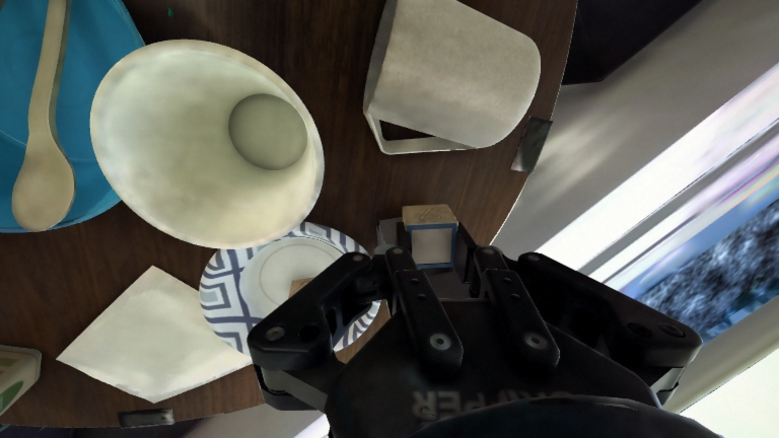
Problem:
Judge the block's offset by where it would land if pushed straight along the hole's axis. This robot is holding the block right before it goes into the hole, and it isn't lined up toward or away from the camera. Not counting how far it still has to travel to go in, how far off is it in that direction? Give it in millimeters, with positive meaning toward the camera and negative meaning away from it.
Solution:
+18.8 mm

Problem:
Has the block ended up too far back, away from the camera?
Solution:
No

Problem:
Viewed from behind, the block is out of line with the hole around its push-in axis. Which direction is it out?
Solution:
Clockwise

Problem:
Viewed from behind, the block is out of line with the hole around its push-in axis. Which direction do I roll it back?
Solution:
Counterclockwise

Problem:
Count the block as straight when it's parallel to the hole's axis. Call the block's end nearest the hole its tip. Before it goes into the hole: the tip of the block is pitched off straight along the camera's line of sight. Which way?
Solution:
Toward the lens

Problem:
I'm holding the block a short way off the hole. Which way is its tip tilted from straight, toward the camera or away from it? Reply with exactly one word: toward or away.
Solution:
toward

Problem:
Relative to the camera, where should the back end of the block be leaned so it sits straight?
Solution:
Toward the camera
